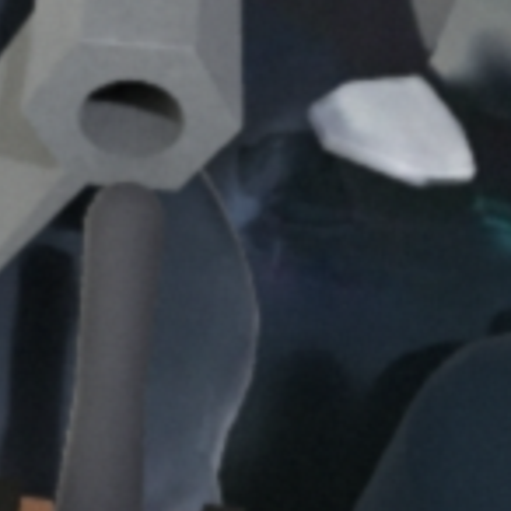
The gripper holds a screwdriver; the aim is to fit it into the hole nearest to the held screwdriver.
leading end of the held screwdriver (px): [128, 191]
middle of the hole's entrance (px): [131, 120]
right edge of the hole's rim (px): [184, 123]
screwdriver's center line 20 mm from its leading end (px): [114, 341]
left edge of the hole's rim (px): [77, 116]
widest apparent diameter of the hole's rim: 107 px
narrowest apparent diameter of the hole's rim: 78 px
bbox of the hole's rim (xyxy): [77, 79, 184, 158]
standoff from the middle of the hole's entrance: 12 mm
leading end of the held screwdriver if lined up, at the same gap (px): [126, 191]
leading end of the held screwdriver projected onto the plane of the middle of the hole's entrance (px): [133, 120]
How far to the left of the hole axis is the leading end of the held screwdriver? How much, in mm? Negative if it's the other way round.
0
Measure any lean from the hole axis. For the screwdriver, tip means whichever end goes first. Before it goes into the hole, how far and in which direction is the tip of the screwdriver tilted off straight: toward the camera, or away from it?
8° toward the camera
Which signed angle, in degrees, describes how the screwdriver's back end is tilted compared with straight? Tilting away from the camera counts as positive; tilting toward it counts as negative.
+8°
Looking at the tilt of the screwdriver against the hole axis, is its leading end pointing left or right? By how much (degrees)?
right, 1°
